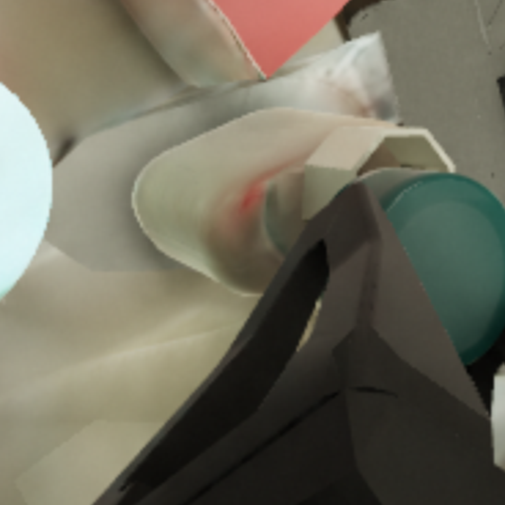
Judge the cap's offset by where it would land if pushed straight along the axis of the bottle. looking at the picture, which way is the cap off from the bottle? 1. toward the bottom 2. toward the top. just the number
1
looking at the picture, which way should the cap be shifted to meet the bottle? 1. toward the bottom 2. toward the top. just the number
2
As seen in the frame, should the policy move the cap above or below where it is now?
Above
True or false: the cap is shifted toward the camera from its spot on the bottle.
True
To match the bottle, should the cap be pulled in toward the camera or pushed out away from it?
Pushed out
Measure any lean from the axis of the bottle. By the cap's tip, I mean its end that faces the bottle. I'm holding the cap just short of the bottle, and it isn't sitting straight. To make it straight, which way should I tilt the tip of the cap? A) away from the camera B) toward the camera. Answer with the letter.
B
